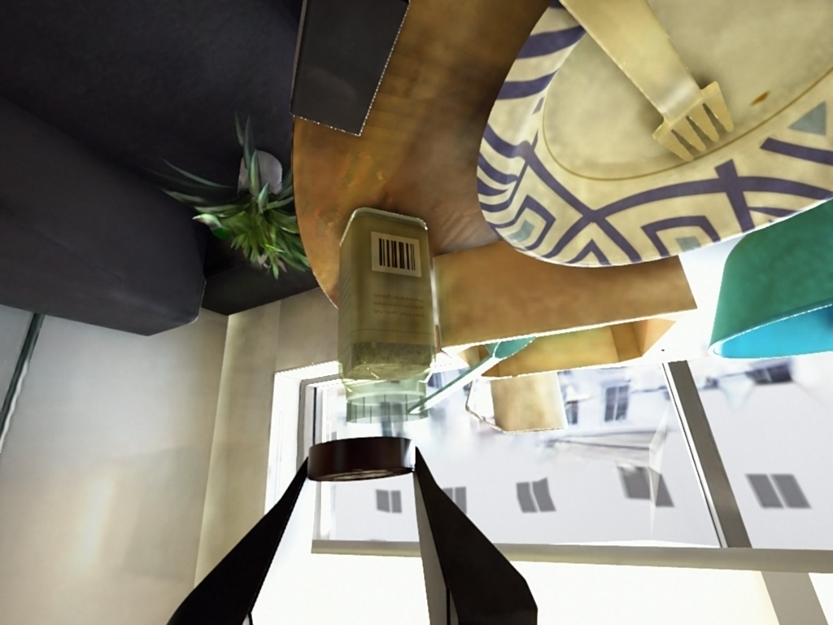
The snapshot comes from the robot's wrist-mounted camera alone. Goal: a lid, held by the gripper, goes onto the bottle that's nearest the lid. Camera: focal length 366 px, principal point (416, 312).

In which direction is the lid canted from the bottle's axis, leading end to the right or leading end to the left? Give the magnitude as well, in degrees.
left, 1°
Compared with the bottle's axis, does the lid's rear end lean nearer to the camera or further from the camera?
nearer
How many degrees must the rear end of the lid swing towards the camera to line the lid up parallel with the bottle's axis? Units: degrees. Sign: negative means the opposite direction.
-7
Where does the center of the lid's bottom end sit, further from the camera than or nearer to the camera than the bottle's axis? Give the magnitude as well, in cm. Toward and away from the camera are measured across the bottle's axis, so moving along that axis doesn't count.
Unclear from this view: somewhere between 2.70 cm nearer and 0.70 cm nearer. A closer look or another angle would help.
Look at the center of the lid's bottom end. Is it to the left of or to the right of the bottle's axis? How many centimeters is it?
left, 1.14 cm
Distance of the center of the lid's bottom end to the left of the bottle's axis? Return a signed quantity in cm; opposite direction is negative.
1.14
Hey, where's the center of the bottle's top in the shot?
(387, 419)
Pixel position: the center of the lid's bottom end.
(362, 445)
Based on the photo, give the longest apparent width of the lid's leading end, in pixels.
105 px
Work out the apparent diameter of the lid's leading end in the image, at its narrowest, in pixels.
17 px
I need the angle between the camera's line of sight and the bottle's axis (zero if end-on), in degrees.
85°
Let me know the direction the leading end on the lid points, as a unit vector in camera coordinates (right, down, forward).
[-0.08, -0.88, 0.47]
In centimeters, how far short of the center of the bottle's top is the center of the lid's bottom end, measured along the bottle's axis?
1.15 cm
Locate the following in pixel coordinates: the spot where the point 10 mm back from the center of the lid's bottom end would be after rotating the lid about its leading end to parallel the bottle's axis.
(362, 471)
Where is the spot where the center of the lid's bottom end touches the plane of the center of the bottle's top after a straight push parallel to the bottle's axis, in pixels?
(362, 418)
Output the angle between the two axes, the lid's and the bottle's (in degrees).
7°
